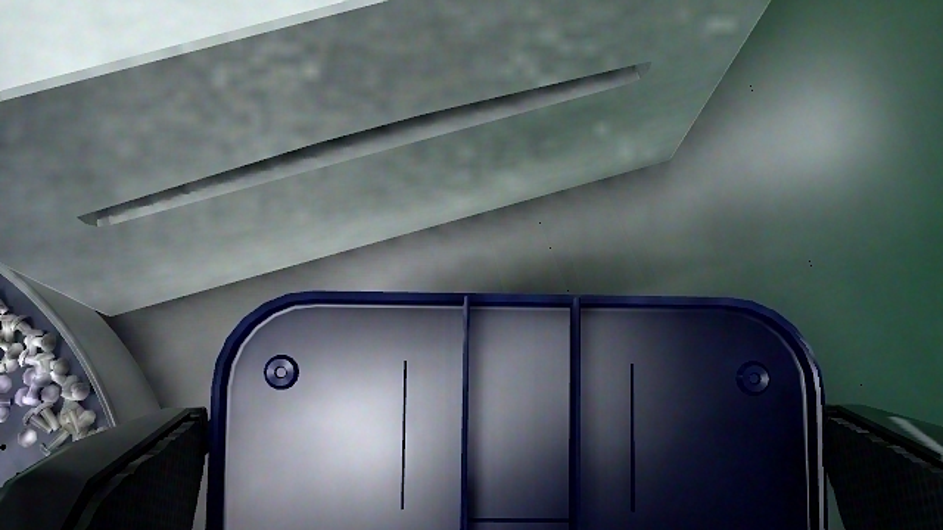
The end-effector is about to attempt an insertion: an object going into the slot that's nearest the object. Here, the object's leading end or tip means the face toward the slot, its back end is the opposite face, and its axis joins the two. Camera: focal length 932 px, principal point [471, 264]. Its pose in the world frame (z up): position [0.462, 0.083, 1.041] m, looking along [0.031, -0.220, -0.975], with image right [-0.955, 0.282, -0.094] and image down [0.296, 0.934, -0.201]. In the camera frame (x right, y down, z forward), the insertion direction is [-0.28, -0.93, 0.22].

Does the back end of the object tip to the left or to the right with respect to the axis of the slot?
left
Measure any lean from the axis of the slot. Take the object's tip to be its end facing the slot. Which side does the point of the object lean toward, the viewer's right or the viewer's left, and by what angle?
The viewer's right, 17°
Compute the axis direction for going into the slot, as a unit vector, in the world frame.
[0.00, -1.00, 0.00]
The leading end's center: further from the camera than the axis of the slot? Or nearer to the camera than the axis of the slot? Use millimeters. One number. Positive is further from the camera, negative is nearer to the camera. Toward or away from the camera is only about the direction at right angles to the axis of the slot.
0
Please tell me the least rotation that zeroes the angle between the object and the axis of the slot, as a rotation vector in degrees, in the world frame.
[6, 0, 18]
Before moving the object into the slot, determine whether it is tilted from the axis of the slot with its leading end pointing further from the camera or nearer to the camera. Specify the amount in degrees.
nearer, 7°
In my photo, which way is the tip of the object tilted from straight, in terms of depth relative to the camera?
Toward the camera
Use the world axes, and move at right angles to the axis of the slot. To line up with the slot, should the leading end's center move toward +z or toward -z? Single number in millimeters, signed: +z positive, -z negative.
0
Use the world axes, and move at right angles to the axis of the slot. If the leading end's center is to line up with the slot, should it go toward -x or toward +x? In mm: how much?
+x, 11 mm
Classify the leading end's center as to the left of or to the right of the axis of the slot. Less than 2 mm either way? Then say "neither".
right
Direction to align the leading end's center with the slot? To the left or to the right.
left
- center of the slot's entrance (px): [372, 141]
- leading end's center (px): [518, 293]
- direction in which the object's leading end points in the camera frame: [0.01, -0.99, 0.10]
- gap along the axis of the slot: 23 mm
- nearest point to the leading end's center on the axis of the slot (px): [424, 321]
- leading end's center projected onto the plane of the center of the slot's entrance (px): [462, 114]
